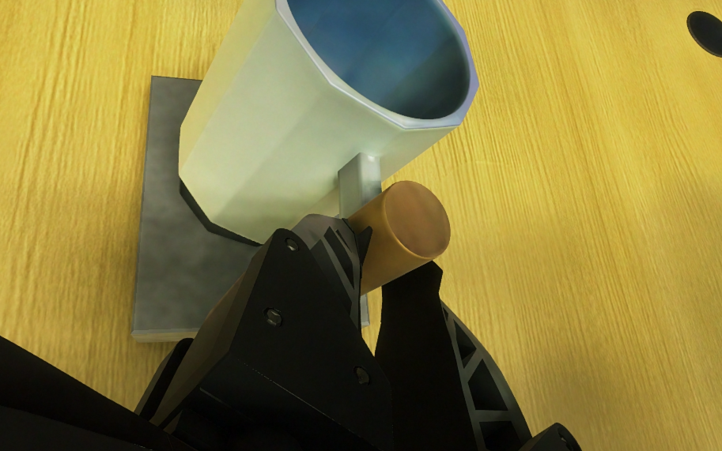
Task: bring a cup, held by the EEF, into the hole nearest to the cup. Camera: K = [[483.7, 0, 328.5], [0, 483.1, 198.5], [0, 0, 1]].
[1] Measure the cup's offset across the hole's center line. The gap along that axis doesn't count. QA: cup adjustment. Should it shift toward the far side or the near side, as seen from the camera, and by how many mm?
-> Far side, 13.7 mm
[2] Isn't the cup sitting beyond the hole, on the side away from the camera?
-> No
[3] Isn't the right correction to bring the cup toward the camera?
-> No
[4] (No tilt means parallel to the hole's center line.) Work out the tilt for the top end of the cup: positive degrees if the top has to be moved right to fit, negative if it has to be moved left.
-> -15°
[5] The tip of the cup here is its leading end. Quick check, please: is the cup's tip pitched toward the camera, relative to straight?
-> Yes
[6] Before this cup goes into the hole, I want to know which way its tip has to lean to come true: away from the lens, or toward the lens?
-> Away from the lens
